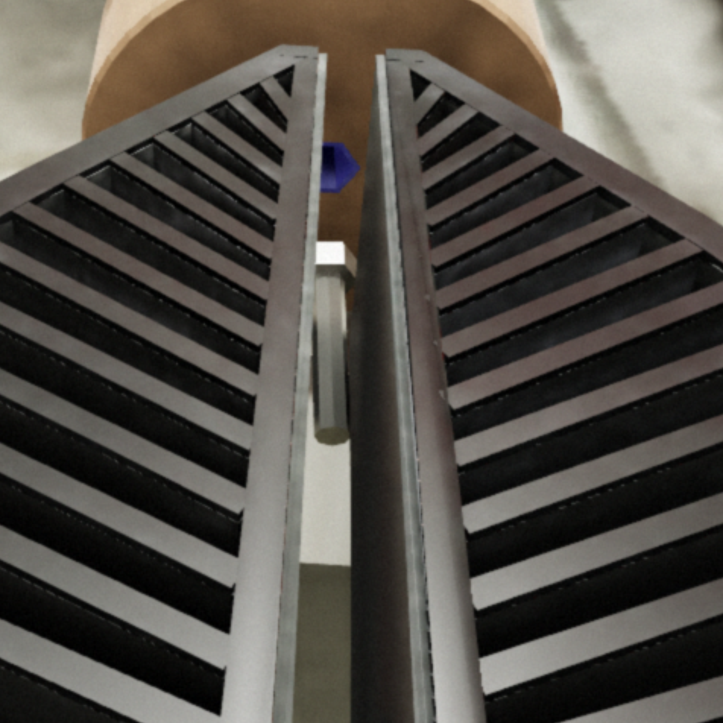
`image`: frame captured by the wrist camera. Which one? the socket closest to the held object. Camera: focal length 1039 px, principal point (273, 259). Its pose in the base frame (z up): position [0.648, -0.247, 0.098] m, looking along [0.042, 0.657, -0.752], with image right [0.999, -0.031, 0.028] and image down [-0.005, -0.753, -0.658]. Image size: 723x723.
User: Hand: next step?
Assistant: It's lined up and straight, so push it straight in.
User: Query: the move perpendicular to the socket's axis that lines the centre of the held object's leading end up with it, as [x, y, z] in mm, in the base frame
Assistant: [-0.2, 0.0, 0.0]
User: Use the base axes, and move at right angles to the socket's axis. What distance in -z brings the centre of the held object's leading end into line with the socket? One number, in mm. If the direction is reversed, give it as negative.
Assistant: 0.0
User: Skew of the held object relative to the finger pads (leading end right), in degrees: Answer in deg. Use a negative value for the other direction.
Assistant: -4
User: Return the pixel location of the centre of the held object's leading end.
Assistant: (326, 259)
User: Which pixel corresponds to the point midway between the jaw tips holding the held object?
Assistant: (338, 221)
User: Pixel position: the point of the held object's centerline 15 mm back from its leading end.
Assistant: (332, 412)
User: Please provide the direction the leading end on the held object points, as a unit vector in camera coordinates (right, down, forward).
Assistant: [0.00, -0.77, 0.64]
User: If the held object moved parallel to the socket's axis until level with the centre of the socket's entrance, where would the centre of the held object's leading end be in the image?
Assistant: (322, 167)
